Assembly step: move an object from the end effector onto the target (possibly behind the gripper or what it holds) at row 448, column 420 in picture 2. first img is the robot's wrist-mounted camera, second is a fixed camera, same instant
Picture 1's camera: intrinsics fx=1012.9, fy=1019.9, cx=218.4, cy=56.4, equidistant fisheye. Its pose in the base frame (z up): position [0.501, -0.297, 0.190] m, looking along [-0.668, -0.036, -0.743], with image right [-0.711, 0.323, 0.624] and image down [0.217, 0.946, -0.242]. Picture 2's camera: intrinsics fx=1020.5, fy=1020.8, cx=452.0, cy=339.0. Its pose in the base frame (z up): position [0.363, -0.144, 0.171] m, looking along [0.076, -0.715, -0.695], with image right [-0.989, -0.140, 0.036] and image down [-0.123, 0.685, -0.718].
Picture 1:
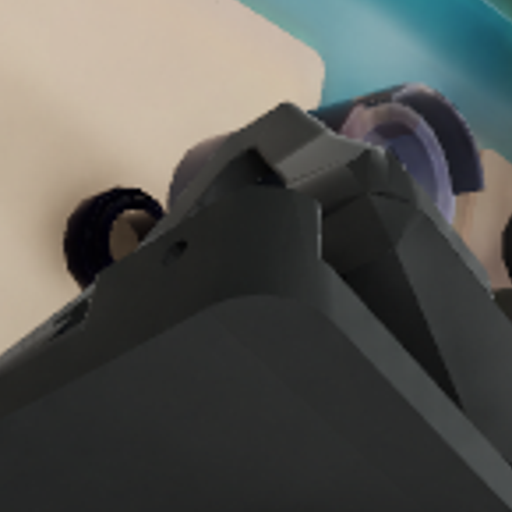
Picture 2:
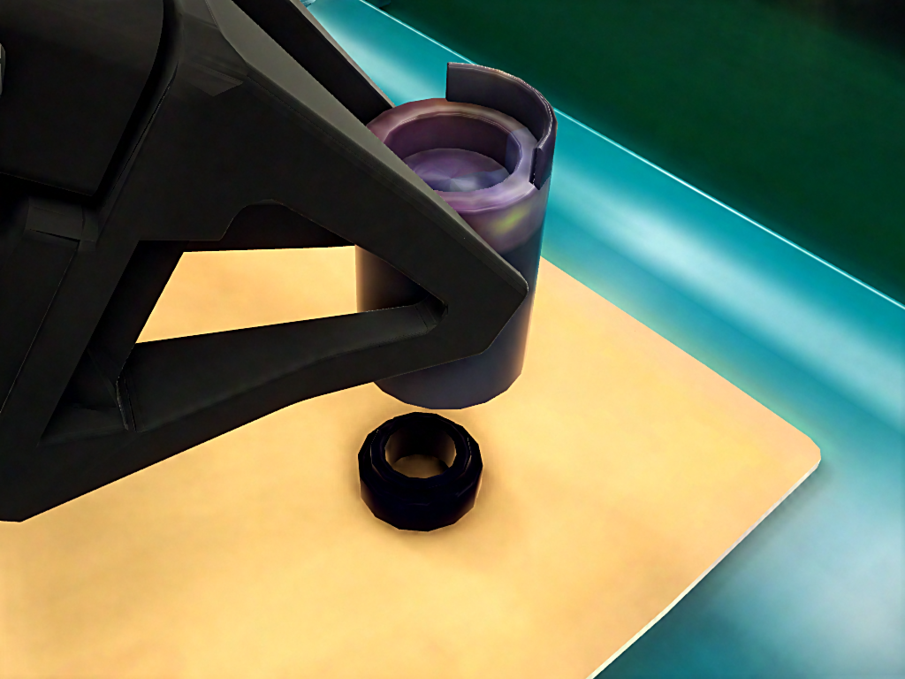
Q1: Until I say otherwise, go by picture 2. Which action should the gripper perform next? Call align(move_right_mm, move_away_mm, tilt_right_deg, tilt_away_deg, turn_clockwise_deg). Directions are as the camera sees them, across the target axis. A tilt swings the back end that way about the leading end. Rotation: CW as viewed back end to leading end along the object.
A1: align(-3.5, -1.2, -1, 1, 0)
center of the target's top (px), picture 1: [139, 243]
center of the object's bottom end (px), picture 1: [228, 215]
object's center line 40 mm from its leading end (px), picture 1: [386, 185]
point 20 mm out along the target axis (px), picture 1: [197, 233]
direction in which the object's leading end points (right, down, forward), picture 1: [-0.64, 0.23, 0.74]
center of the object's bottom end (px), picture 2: [442, 349]
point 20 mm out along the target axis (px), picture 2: [421, 378]
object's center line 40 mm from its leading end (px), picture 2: [451, 166]
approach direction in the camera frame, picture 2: [-0.04, 0.72, 0.70]
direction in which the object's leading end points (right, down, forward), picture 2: [-0.04, 0.71, 0.71]
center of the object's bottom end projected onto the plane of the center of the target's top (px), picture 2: [438, 444]
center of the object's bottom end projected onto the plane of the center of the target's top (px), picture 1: [148, 230]

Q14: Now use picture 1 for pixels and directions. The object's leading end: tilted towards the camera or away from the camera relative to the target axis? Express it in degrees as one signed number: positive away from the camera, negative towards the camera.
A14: -1
